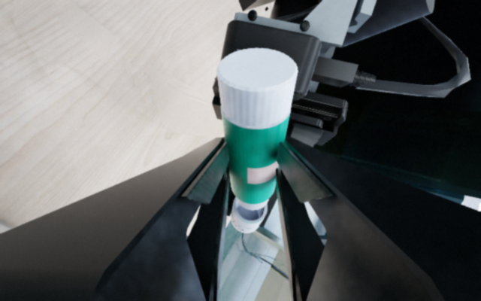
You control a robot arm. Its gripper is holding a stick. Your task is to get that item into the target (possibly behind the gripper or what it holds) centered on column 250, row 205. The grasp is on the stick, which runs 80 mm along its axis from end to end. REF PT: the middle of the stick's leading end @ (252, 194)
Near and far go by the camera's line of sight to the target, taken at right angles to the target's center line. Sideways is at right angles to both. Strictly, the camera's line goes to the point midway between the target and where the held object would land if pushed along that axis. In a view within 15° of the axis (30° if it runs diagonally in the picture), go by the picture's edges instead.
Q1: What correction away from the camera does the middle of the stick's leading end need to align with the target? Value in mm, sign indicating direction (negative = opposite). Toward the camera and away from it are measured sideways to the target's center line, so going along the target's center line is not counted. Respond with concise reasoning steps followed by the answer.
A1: Leading end at (252, 194), target at (250, 205)
Gap along the axis ≈ 27.3 mm
Pushed straight in, it lands at (247, 209)
Its miss has a component of 5.0 px nearer to the camera
Scale that way ≈ 1.37 px/mm
Offset = 5.0 / 1.37 = 3.6 mm
So: 3.6
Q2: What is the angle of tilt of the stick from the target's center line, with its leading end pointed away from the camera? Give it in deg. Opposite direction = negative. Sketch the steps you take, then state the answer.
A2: Leading end at (252, 194)
50 mm back along its center line: (254, 136)
If it were straight, that would be at (270, 143)
The difference has a component of 2.7 px further from the camera
At about 1.97 px/mm, that's 2.7 / 1.97 = 1.4 mm
Its back end leans asin(1.4 / 50) = 2° that way, so its leading end points nearer to the camera
So: -2
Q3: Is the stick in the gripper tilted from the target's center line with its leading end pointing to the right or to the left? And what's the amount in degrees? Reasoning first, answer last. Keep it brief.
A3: Leading end at (252, 194)
50 mm back along its center line: (254, 136)
If it were straight, that would be at (270, 143)
The difference has a component of 18.1 px to the left
At about 2.53 px/mm, that's 18.1 / 2.53 = 7.2 mm
Its back end leans asin(7.2 / 50) = 8° that way, so its leading end points to the right
So: 8° right
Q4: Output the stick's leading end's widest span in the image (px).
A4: 34
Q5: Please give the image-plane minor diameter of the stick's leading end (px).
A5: 30
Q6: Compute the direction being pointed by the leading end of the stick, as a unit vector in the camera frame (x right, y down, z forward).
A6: [0.03, 0.63, 0.78]
